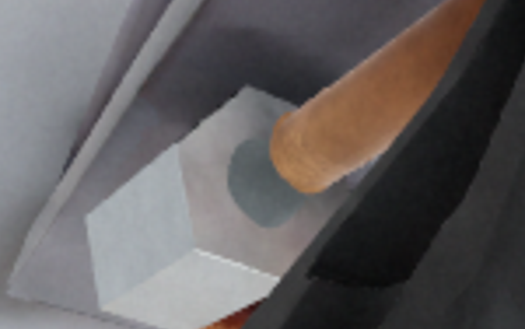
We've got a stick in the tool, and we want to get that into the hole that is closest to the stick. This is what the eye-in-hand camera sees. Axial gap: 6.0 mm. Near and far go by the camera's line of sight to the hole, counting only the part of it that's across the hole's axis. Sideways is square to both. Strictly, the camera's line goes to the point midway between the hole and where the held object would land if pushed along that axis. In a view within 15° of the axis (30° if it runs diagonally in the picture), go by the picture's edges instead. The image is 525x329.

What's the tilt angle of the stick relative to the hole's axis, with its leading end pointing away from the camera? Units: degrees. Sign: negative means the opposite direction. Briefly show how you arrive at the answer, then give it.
If it were straight, the stick would be seen about 32° from end-on
It's seen about 25° from end-on
Its rear end leans 32 - 25 = 7° towards the camera, so its leading end points away from the camera
Answer: 7
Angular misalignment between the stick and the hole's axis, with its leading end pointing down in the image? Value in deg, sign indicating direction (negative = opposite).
0
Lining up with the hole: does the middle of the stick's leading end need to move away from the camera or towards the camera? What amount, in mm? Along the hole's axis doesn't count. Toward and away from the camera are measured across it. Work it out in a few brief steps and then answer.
Leading end at (307, 151), hole at (268, 180)
Gap along the axis ≈ 6.0 mm
Pushed straight in, it lands at (296, 158)
Its miss has a component of 34.7 px away from the camera
Scale that way ≈ 3.94 px/mm
Offset = 34.7 / 3.94 = 8.8 mm
Answer: 8.8 mm towards
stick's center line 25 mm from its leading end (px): (351, 122)
